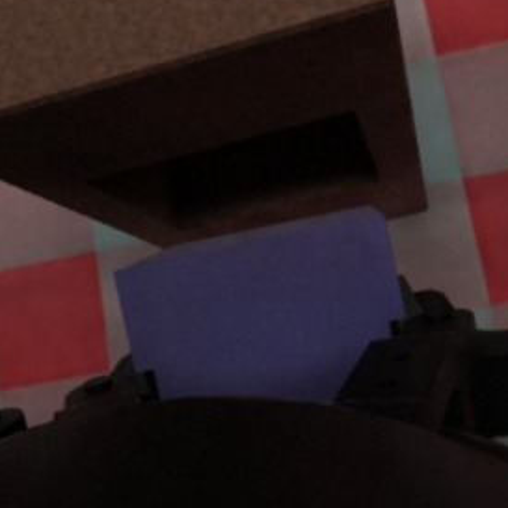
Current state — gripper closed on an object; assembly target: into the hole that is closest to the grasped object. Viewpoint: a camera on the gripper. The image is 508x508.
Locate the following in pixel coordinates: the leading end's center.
x=260, y=231

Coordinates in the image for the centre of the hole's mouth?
x=251, y=181

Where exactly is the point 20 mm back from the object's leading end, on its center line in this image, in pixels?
x=279, y=322

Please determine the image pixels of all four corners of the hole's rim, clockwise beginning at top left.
x=82, y=182, x=354, y=109, x=381, y=181, x=180, y=231

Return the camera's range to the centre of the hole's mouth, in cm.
17.7 cm

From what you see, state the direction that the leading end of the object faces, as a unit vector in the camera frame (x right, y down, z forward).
[-0.21, -0.98, -0.06]

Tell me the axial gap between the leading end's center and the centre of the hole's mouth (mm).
12.4 mm

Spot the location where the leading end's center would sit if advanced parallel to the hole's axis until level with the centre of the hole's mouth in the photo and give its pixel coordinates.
x=248, y=176

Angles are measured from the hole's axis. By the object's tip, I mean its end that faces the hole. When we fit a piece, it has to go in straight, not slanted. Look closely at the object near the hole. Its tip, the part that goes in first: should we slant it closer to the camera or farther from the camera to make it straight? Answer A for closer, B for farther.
B

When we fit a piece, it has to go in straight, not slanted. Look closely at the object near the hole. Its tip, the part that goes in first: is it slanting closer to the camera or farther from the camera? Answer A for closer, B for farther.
A

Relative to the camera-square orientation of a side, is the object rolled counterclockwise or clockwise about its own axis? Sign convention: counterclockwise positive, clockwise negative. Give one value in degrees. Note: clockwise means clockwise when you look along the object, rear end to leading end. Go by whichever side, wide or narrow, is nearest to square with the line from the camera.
6

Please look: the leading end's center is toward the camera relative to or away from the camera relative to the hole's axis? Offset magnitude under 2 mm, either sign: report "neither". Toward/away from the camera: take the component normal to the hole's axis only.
toward

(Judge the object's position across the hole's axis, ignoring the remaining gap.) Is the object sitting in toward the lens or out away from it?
in

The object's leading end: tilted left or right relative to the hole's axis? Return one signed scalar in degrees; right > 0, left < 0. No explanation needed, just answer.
-1

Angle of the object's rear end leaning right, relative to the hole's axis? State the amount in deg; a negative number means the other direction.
1

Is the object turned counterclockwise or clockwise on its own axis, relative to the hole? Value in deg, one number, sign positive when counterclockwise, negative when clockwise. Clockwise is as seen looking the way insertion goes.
-5

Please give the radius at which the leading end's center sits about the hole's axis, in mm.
4.1 mm
